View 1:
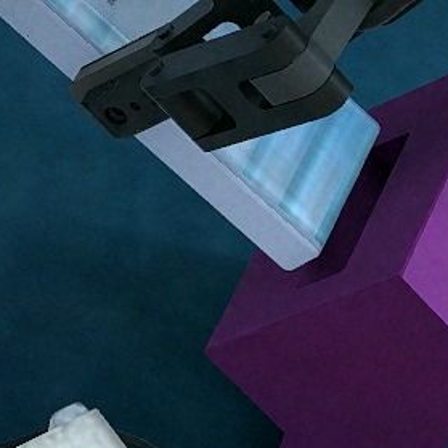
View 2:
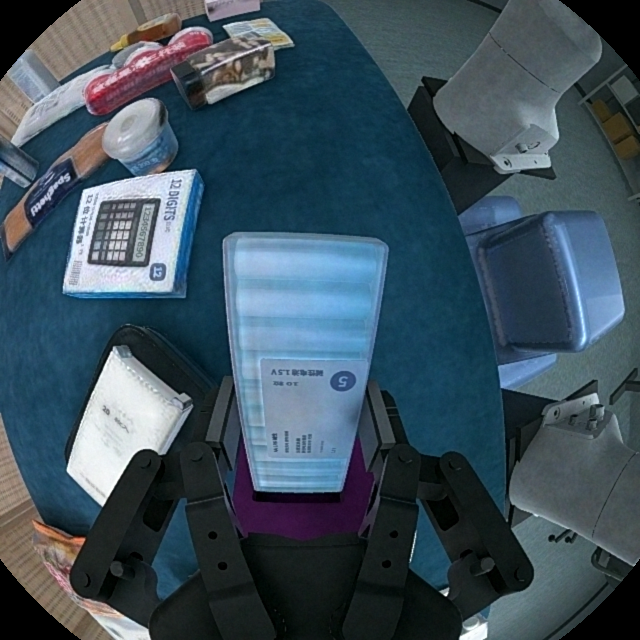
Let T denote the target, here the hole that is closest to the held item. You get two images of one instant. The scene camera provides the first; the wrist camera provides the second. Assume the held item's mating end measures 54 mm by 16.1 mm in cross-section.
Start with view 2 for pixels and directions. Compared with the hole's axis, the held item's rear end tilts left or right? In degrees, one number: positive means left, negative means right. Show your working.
Leading end at (298, 483)
50 mm back along its center line: (299, 434)
If it were straight, that would be at (299, 441)
The difference has a component of 0.4 px left
At about 2.02 px/mm, that's 0.4 / 2.02 = 0.2 mm
Its rear end leans asin(0.2 / 50) = 0° that way
Answer: 0
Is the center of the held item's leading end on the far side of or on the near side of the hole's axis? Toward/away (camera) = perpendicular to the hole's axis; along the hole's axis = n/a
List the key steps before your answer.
View 2: leading end at (298, 483), hole at (298, 489)
View 1: leading end at (336, 200), hole at (353, 209)
Let g be the gap along the axis, d the offset away from view 2's camera, and s the offset to the right in view 2
s ≈ -0.2 mm
In view 2 it looks 4.1 mm out along the axis: 0.41 g + 0.91 d = 4.1
In view 1 it looks 5.3 mm out along the axis: 0.93 g + 0.28 d + 0.26 s = 5.3
Solving: g = 5.1 mm, d = 2.2 mm
Answer: Far side
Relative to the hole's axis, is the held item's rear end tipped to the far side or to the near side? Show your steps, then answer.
If it were straight, the held item would be seen about 25° from end-on
It's seen about 30° from end-on
Its rear end leans 30 - 25 = 5° to the far side, so its leading end points to the near side
Answer: Far side
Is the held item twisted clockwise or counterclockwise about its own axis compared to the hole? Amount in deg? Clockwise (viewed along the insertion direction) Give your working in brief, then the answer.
Across its leading end, its midline runs from (255, 481) to (340, 482)
Matched to the hole, that would run from (255, 481) to (340, 482)
So it's rolled about 0°
Answer: 0°
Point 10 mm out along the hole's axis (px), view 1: (331, 185)
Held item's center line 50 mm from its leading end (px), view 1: (212, 84)
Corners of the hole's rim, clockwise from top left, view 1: (363, 151), (411, 130), (343, 271), (294, 290)
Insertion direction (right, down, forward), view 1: [0.64, 0.66, 0.39]
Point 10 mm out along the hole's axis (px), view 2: (298, 483)
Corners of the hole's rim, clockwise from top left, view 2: (254, 474), (342, 475), (345, 502), (251, 501)
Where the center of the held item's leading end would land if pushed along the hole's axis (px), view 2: (298, 486)
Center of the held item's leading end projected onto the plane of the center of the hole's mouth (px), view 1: (348, 212)
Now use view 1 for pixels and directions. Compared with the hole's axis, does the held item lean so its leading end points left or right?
Right
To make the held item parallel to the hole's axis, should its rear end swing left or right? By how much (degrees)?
Right, 3°
